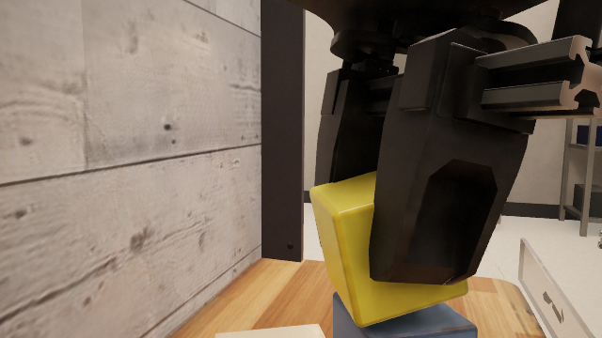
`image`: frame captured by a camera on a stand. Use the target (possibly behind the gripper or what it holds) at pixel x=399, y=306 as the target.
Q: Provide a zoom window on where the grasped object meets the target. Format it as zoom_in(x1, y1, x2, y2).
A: zoom_in(240, 18, 560, 338)
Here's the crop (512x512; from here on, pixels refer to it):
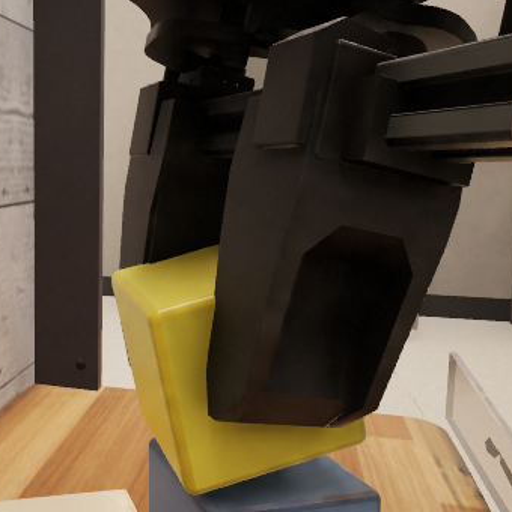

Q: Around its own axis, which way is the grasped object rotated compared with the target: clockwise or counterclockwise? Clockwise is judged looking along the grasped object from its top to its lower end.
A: Clockwise

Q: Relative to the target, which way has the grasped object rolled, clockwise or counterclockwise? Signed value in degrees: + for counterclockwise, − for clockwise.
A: -4.6

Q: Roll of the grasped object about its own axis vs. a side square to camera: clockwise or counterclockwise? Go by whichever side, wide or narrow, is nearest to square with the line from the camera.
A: Counterclockwise

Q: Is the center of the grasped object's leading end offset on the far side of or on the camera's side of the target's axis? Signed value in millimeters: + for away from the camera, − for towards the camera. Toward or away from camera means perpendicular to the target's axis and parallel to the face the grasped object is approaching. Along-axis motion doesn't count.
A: -1

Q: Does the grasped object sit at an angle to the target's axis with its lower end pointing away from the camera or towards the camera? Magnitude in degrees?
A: Away, 7.7 deg

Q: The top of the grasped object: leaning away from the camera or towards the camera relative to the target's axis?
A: Towards

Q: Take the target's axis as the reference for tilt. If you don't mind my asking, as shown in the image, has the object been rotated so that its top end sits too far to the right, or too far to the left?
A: Its top end sits 11.4° too far to the left.

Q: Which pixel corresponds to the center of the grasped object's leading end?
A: (244, 430)

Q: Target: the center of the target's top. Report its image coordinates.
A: (255, 461)

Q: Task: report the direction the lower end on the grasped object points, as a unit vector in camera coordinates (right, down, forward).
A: [0.22, 0.96, 0.20]

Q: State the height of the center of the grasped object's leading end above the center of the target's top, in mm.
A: 6 mm

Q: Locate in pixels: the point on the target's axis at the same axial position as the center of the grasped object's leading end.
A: (256, 429)

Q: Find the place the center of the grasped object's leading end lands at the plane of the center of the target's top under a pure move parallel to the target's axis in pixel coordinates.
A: (243, 462)

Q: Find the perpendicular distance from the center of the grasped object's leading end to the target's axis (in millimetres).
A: 2 mm

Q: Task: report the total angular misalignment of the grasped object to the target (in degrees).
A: 13.8 deg
